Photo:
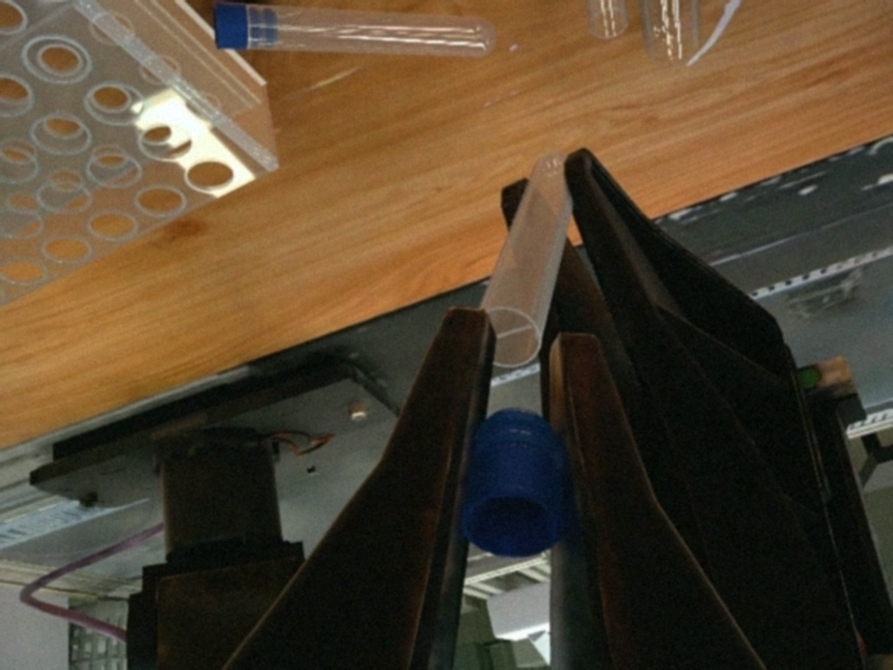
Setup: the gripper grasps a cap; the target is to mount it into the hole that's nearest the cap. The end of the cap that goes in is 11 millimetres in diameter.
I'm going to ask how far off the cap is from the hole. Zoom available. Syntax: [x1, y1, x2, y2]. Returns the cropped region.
[420, 240, 750, 570]
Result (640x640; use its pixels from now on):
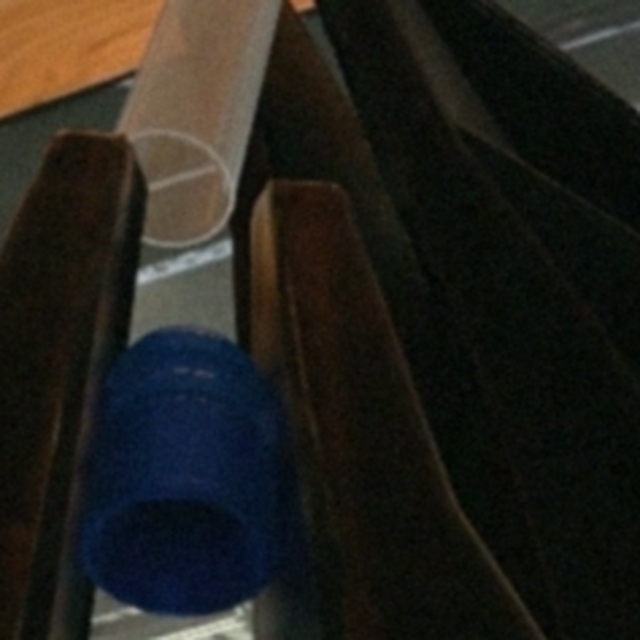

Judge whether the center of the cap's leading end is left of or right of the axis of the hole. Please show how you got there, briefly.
Leading end at [186, 371], hole at [164, 189]
Gap along the axis ≈ 25.8 mm
Pushed straight in, it lands at [234, 179]
Its miss has a component of 64.2 px right
Scale that way ≈ 11.61 px/mm
Offset = 64.2 / 11.61 = 5.5 mm
So: Right

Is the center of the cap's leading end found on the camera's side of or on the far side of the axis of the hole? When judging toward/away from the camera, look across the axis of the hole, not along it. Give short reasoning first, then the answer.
Leading end at [186, 371], hole at [164, 189]
Gap along the axis ≈ 25.8 mm
Pushed straight in, it lands at [234, 179]
Its miss has a component of 29.4 px towards the camera
Scale that way ≈ 9.59 px/mm
Offset = 29.4 / 9.59 = 3.1 mm
So: Camera's side

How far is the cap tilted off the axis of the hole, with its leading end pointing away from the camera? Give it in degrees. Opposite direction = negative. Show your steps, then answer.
If it were straight, the cap would be seen about 41° from end-on
It's seen about 45° from end-on
Its back end leans 45 - 41 = 4° away from the camera, so its leading end points towards the camera
So: -4

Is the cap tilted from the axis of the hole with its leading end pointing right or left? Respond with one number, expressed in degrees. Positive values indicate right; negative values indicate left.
-8

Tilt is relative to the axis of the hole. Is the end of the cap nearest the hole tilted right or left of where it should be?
left

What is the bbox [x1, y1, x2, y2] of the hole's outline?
[101, 133, 229, 243]

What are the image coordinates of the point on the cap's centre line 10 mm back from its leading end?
[181, 477]

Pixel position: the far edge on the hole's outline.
[151, 240]

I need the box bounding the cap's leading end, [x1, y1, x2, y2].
[111, 316, 262, 423]

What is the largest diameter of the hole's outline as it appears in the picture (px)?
131 px

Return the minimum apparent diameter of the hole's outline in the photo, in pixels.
106 px

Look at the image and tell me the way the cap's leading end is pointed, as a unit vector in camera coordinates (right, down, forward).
[0.10, -0.62, 0.78]

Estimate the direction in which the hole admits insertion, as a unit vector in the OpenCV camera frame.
[0.23, -0.54, 0.81]

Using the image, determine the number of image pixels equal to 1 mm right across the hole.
11.5

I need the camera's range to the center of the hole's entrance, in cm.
13.9 cm

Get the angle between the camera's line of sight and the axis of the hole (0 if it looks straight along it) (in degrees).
35°

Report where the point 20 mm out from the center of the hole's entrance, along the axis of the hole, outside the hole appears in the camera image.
[120, 331]
